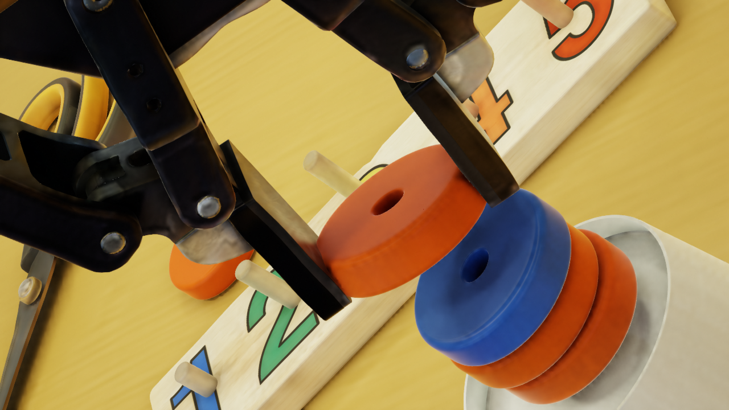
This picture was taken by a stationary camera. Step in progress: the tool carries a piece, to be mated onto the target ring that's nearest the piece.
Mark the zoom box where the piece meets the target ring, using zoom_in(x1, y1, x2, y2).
zoom_in(250, 60, 600, 410)
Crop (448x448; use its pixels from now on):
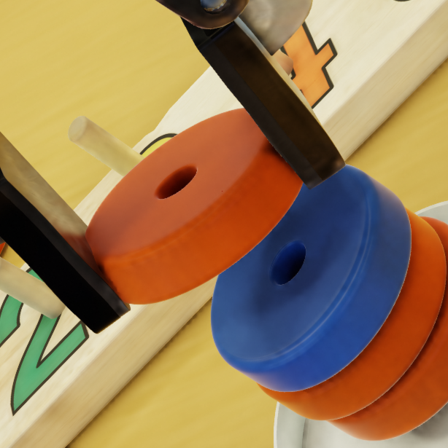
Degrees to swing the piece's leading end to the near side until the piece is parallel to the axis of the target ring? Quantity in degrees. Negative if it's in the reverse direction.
-8
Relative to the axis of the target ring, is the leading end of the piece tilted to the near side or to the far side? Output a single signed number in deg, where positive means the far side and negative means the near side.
-8
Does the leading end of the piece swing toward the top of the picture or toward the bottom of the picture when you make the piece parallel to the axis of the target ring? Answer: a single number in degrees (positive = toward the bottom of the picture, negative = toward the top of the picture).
-18
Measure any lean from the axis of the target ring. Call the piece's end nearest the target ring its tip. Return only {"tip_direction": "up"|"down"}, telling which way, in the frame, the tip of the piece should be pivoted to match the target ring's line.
{"tip_direction": "up"}
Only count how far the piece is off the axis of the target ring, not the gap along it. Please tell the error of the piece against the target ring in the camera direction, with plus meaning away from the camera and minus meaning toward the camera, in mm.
+2.4 mm
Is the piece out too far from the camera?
Yes
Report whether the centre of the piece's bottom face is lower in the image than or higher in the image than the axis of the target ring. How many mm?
1.8 mm lower
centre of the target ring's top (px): (287, 262)
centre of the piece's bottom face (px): (211, 228)
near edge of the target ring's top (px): (341, 297)
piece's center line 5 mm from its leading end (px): (193, 204)
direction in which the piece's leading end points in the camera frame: [0.57, 0.74, 0.35]
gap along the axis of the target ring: 13.8 mm
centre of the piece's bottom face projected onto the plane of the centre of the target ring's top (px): (274, 268)
